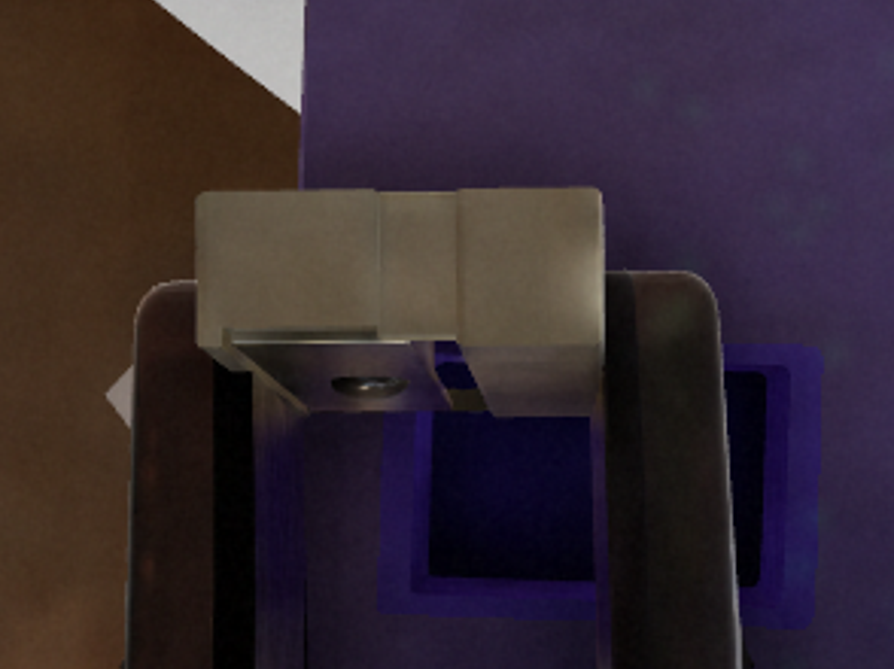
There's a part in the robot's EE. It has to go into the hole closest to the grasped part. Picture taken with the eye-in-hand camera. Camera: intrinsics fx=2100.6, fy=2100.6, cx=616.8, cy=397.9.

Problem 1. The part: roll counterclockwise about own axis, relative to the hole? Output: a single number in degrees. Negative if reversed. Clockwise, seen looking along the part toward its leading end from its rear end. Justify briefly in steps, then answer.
Across its leading end, its midline runs from x=445, y=241 to x=447, y=417
Matched to the hole, that would run from x=449, y=241 to x=443, y=417
So it's rolled about 2° counterclockwise
Final answer: 2
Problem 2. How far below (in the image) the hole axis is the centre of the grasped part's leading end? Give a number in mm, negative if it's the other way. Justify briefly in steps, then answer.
Leading end at x=446, y=329, hole at x=600, y=480
Gap along the axis ≈ 9.2 mm
Pushed straight in, it lands at x=455, y=335
Its miss has a component of 144.7 px up in the image
Scale that way ≈ 14.95 px/mm
Offset = 144.7 / 14.95 = 9.7 mm
Final answer: -9.7
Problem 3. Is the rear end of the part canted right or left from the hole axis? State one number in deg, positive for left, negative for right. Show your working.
Leading end at x=446, y=329
20 mm back along its center line: x=415, y=313
If it were straight, that would be at x=423, y=311
The difference has a component of 7.8 px left
At about 18.91 px/mm, that's 7.8 / 18.91 = 0.4 mm
Its rear end leans asin(0.4 / 20) = 1° that way, so its leading end points right
Final answer: 1
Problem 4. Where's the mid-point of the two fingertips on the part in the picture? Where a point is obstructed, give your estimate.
x=433, y=338
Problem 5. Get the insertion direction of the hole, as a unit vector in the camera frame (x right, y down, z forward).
[-0.02, 0.01, 1.00]
